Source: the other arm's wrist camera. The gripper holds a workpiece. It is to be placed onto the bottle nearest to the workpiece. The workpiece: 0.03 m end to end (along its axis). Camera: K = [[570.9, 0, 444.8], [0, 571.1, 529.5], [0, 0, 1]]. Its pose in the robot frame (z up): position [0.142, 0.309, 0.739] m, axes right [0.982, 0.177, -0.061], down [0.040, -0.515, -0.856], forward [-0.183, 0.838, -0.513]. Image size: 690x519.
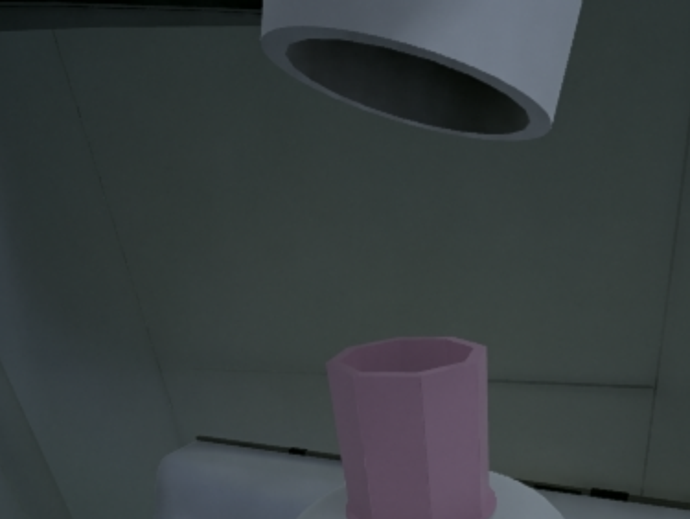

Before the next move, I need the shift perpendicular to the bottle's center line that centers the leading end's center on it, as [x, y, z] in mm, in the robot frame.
[-4.5, 7.5, 0.0]
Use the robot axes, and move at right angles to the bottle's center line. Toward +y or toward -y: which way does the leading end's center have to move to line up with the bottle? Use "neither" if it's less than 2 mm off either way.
+y
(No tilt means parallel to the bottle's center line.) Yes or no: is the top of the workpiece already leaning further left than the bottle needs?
no
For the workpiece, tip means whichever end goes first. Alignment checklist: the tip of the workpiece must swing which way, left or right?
right
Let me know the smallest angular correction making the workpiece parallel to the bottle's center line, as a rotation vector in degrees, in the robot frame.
[9, -14, 0]
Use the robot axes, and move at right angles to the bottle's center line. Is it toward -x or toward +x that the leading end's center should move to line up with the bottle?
-x
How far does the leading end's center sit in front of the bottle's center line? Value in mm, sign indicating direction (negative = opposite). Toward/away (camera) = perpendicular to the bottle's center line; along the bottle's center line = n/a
8.4
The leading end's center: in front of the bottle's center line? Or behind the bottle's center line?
In front
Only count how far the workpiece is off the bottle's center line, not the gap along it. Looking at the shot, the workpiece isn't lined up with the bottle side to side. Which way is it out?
Right
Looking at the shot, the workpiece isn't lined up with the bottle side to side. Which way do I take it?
Left
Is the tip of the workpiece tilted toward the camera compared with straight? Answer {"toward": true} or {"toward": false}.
{"toward": true}
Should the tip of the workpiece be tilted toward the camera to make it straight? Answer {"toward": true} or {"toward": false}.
{"toward": false}
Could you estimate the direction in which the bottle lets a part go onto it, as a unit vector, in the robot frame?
[0.00, 0.00, -1.00]
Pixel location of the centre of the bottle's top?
(406, 354)
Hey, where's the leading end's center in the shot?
(411, 93)
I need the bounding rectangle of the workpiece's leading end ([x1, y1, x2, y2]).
[260, 26, 551, 140]
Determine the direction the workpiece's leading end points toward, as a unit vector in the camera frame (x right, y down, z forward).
[-0.21, 0.89, 0.41]
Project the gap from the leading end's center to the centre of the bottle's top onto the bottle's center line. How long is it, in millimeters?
22.9 mm
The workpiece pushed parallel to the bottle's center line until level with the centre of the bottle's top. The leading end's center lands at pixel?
(431, 372)
